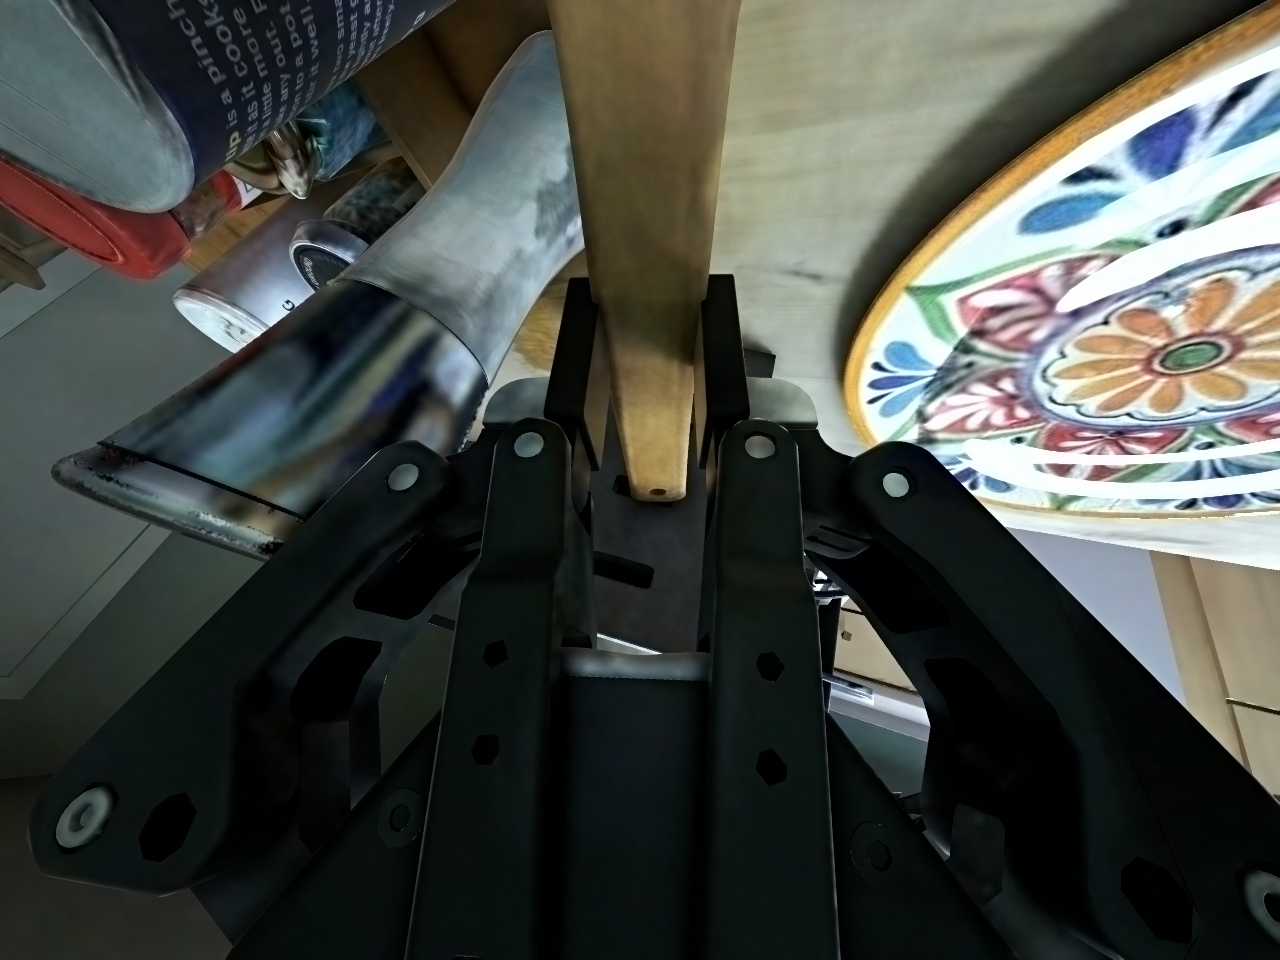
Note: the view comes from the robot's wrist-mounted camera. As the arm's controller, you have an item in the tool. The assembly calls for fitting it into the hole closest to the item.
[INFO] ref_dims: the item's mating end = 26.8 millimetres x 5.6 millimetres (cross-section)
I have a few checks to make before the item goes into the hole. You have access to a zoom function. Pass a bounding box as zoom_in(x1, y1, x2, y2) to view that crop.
zoom_in(560, 370, 730, 540)
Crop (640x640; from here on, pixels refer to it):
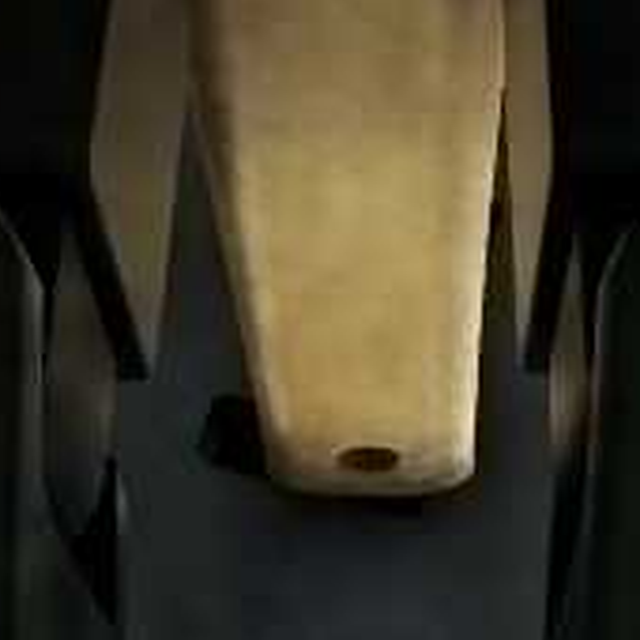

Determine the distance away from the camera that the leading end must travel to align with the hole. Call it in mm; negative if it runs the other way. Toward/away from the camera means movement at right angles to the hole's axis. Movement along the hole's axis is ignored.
3.5

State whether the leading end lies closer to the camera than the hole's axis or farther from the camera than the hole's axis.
Closer

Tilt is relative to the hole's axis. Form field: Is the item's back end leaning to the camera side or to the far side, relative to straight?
The back end leans 4.0° to the camera side.

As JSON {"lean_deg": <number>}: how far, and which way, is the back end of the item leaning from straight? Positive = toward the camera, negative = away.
{"lean_deg": 4.0}

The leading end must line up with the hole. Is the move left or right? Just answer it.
Left

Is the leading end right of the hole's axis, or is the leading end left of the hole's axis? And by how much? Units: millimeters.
Right, 7.9 mm

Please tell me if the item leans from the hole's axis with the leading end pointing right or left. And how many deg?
Right, 3.6°

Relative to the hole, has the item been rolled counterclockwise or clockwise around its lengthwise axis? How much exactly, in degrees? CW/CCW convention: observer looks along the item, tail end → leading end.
Counterclockwise, 15.3°

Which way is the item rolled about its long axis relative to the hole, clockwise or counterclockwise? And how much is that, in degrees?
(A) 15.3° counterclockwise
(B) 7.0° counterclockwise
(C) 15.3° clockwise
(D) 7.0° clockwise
A

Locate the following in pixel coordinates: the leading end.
(370, 476)

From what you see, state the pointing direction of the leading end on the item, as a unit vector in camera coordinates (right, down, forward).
[0.05, 0.37, 0.93]

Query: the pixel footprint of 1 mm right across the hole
7.2

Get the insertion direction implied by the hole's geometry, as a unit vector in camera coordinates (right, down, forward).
[-0.02, 0.43, 0.90]

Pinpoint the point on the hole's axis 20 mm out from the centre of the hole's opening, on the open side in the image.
(318, 390)

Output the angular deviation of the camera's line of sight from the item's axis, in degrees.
19.1°

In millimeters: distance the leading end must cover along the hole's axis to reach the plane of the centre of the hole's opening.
2.2 mm

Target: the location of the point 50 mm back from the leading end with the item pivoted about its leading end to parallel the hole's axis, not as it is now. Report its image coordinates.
(398, 294)

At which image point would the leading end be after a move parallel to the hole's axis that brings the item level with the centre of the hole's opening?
(369, 483)
